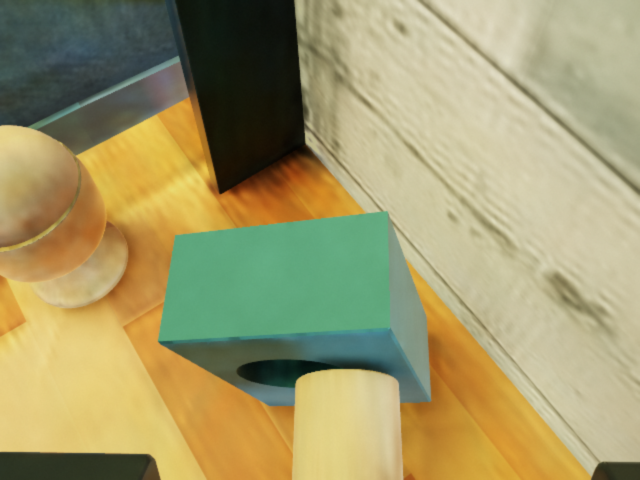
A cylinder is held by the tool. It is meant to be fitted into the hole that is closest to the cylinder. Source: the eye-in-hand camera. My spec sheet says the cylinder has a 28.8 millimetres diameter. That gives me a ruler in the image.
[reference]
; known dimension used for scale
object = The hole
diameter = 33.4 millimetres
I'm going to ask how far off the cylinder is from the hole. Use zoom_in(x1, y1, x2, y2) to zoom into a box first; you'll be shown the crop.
zoom_in(150, 90, 540, 480)
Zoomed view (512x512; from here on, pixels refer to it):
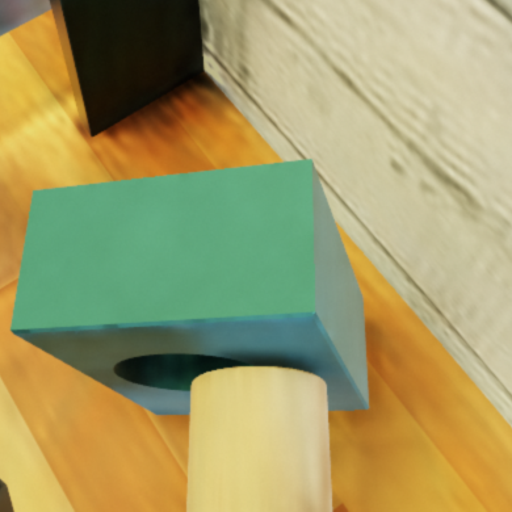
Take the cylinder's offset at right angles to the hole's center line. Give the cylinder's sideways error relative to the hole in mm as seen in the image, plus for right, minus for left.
+15 mm
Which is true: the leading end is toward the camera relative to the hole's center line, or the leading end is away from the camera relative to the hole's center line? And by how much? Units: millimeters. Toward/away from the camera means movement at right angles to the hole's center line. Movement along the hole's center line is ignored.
6 mm toward
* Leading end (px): [258, 383]
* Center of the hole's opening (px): [188, 374]
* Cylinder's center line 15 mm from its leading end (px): [259, 456]
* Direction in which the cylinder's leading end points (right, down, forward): [0.02, -0.88, 0.47]
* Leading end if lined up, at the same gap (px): [187, 387]
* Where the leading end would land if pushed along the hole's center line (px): [258, 369]
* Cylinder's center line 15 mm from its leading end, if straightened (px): [257, 456]
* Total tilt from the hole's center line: 1 degree
